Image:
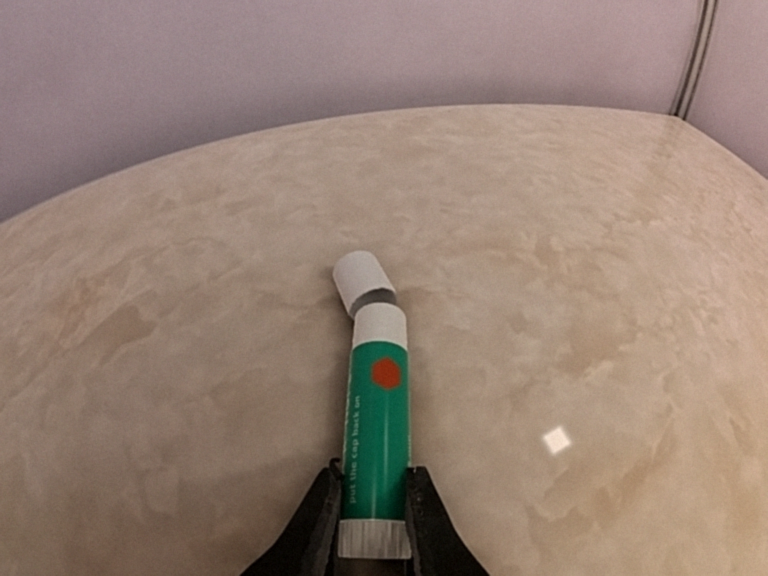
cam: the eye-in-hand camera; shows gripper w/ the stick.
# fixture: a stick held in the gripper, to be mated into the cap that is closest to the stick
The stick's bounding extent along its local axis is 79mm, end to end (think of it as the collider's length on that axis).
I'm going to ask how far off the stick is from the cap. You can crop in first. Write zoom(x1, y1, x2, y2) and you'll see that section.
zoom(230, 240, 560, 570)
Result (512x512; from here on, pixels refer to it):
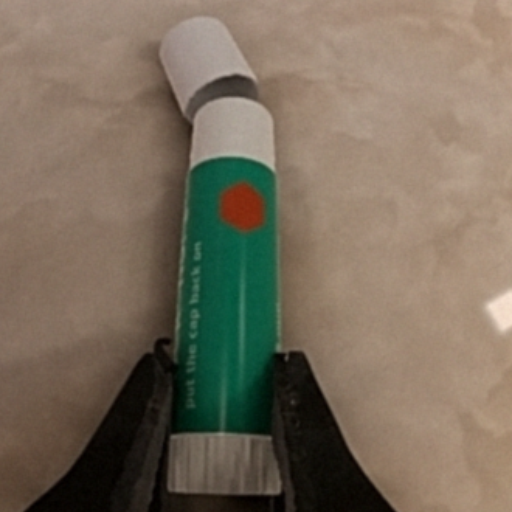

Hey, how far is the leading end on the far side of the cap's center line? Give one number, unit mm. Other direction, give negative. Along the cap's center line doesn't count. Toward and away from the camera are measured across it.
-1.9

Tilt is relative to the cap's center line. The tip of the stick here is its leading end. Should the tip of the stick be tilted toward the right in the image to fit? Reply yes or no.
no

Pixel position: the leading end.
[233, 121]

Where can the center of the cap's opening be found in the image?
[223, 103]

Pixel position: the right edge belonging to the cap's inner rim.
[257, 85]

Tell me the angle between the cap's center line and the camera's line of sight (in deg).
52 degrees

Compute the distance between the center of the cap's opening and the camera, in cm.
13.5 cm

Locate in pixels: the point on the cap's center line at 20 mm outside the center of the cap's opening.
[255, 168]

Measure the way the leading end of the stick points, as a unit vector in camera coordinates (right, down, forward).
[0.01, -0.74, 0.67]

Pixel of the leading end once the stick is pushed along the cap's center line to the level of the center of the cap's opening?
[221, 98]
